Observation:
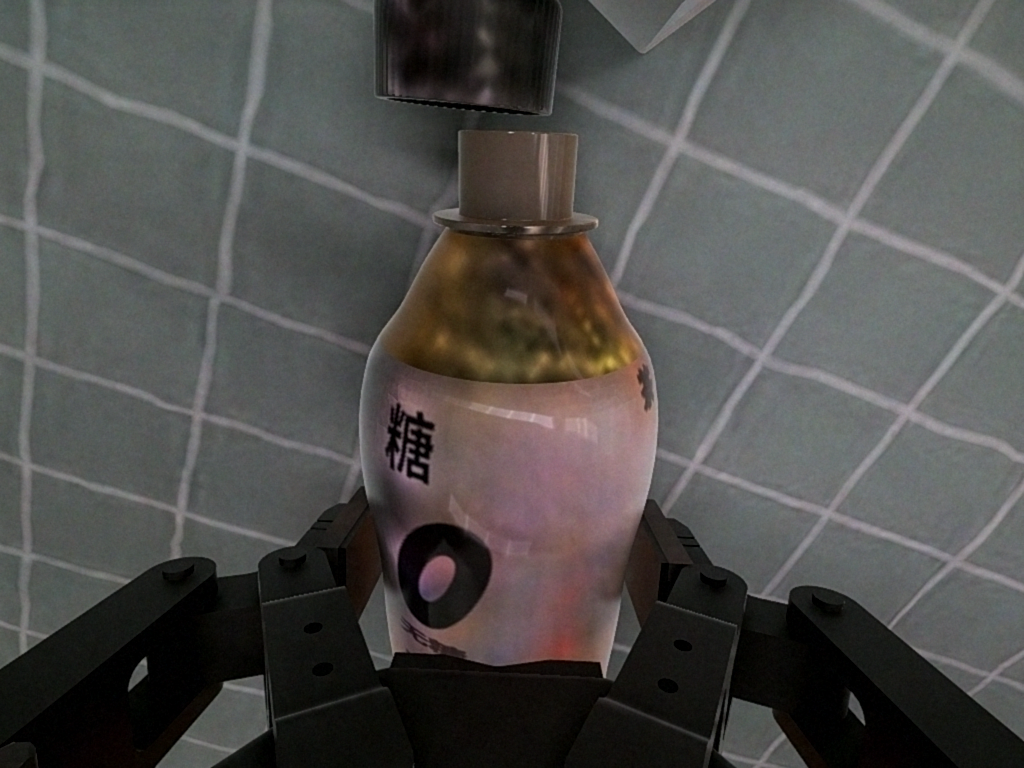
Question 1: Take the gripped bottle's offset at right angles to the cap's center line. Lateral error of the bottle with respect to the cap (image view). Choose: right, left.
Right
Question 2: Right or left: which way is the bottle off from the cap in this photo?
It's off to the right.
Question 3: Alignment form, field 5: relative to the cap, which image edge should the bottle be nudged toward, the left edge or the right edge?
Left edge
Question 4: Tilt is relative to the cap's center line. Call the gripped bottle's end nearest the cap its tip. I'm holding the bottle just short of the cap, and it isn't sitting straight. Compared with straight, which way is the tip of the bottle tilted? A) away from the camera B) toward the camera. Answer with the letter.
A
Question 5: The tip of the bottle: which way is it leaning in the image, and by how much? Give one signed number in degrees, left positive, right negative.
3°
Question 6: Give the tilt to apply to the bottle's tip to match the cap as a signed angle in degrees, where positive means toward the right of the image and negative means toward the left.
+3°
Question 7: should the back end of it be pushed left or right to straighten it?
left
